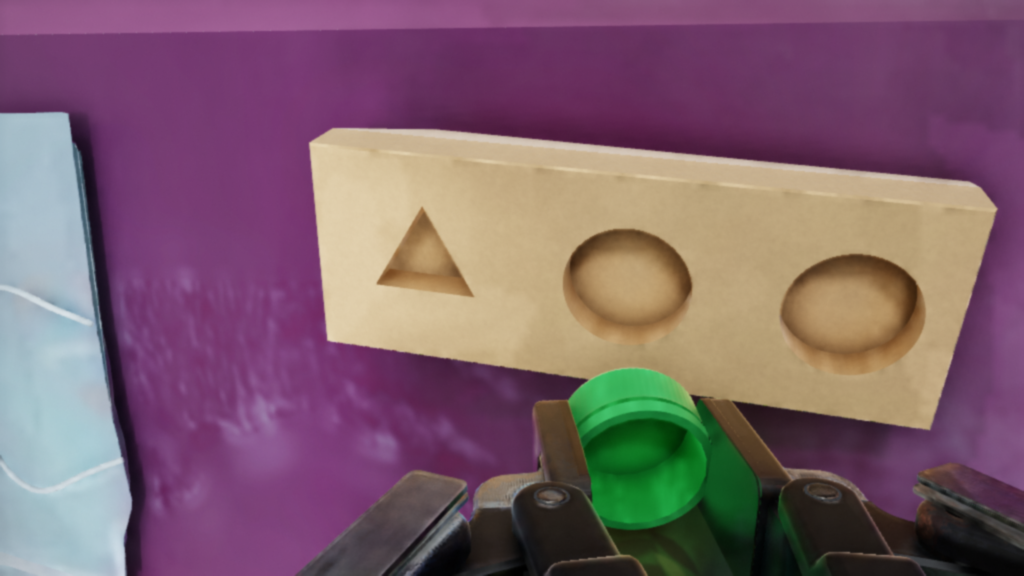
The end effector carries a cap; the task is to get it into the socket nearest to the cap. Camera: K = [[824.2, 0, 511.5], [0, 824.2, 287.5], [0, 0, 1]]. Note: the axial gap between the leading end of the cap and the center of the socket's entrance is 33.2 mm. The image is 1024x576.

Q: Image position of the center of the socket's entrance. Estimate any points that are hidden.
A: [626, 288]

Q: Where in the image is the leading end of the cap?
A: [625, 421]

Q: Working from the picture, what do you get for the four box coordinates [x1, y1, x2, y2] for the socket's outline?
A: [563, 228, 691, 345]

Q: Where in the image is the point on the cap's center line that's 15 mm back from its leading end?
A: [638, 467]

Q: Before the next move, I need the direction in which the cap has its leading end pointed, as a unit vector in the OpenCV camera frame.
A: [-0.05, -0.47, 0.88]

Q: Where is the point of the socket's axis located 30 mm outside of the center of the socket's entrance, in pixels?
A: [609, 351]

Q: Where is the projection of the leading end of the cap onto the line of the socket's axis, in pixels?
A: [607, 359]

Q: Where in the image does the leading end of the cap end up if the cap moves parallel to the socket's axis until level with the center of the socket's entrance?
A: [641, 343]

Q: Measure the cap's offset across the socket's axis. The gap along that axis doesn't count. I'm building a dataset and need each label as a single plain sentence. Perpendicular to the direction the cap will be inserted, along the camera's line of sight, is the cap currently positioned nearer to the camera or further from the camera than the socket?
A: It is positioned further from the camera.

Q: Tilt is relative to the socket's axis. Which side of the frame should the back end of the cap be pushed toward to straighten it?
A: Left

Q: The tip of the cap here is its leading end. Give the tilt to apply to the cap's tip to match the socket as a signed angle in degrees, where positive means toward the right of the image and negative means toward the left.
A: +16.6°
